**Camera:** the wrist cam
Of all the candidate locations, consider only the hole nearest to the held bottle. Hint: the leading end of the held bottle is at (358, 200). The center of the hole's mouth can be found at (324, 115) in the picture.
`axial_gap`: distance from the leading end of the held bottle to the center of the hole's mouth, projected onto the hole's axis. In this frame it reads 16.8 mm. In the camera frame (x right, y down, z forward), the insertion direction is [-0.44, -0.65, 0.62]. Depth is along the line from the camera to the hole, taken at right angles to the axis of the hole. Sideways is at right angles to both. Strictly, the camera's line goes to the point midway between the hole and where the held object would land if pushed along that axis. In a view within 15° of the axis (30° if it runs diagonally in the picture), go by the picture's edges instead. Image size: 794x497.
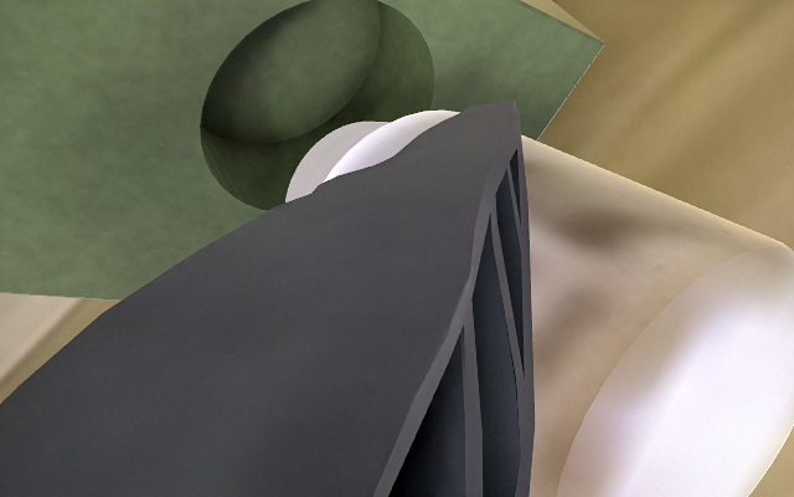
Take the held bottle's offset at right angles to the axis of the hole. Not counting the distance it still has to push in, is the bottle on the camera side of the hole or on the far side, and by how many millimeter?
On the far side, 1.2 mm.

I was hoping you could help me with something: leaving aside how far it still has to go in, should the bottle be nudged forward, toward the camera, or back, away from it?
forward

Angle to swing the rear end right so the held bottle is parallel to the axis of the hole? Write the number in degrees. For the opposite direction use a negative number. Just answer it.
-13.6

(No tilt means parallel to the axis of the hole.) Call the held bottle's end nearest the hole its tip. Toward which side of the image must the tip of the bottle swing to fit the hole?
Right

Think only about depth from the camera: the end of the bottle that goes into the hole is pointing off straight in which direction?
Away from the camera

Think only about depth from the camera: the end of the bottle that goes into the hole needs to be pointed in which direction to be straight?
Toward the camera
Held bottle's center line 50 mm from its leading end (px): (649, 395)
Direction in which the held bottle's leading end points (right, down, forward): [-0.54, -0.39, 0.75]
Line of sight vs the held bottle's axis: 37.3°
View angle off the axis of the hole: 40.7°
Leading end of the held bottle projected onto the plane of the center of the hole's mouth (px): (311, 131)
